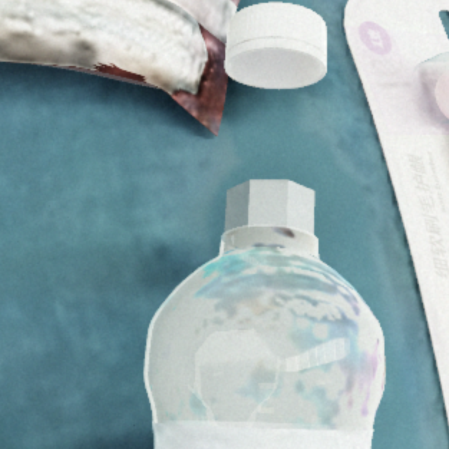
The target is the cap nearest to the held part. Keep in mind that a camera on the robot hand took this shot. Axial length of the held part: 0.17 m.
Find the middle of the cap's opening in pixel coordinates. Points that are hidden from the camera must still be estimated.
[275, 69]
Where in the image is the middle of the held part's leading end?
[271, 196]
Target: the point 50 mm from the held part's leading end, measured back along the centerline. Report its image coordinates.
[264, 378]
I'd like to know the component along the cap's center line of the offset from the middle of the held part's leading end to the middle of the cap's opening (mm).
42.6 mm
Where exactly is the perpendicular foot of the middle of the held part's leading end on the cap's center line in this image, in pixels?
[271, 202]
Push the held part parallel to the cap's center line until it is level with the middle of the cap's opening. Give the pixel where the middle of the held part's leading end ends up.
[276, 59]
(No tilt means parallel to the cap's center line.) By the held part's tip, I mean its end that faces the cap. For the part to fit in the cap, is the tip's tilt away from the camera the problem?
Yes
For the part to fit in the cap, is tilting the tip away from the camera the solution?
No
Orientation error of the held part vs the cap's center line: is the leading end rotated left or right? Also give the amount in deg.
0 degrees
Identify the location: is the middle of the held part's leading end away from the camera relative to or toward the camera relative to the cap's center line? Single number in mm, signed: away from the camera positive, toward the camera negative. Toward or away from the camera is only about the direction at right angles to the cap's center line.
-7.1
